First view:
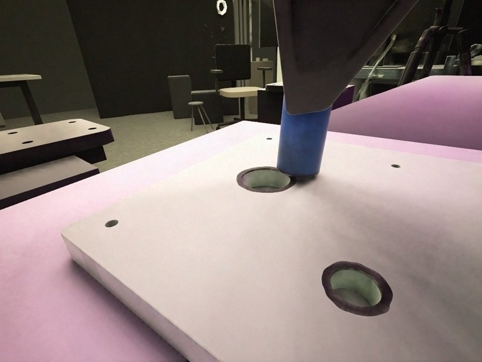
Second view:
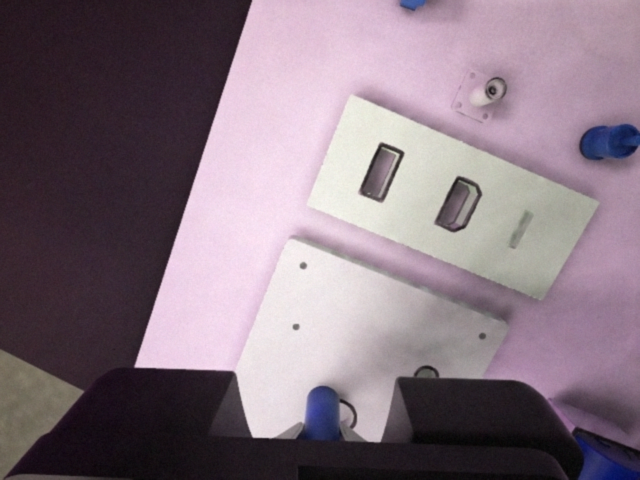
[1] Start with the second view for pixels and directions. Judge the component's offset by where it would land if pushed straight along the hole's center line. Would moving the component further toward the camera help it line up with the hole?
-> No
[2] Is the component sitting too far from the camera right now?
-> No
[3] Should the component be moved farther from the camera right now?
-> Yes
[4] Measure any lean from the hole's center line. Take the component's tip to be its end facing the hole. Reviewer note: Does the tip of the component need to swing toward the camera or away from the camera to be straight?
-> The tip needs to swing 4° toward the camera.
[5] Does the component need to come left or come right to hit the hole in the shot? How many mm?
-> Right, 5.9 mm
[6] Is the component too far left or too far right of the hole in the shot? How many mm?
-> Left, 5.9 mm
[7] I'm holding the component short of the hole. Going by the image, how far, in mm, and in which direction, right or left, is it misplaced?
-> 5.9 mm, left
